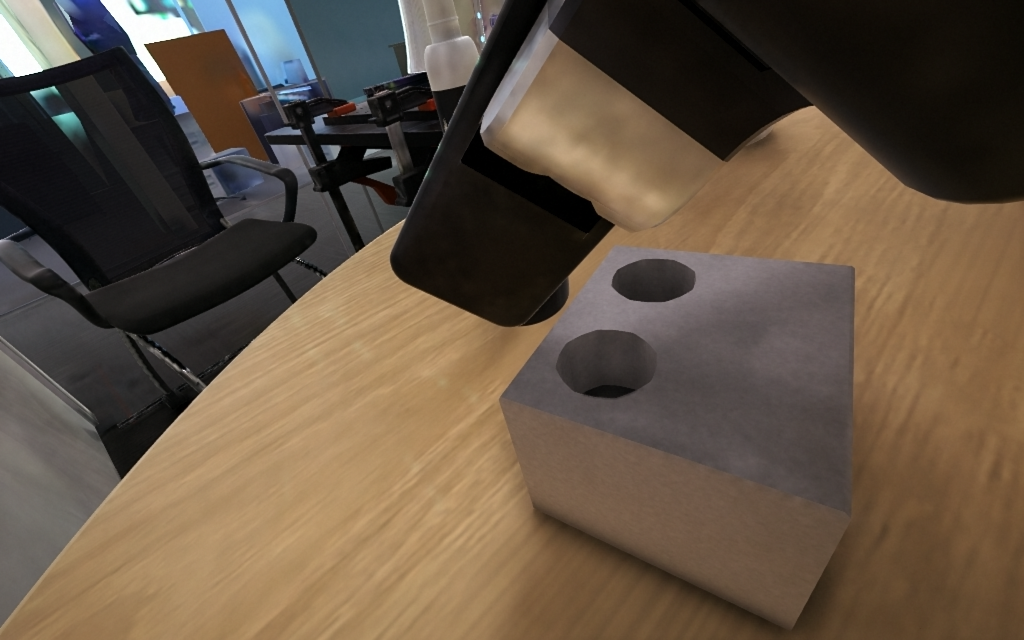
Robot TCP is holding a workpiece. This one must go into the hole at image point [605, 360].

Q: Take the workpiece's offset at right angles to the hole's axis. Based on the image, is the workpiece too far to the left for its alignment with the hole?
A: Yes
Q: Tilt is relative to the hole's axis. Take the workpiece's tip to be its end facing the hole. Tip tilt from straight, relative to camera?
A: 7° away from the camera.
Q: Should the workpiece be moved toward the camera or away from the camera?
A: toward the camera
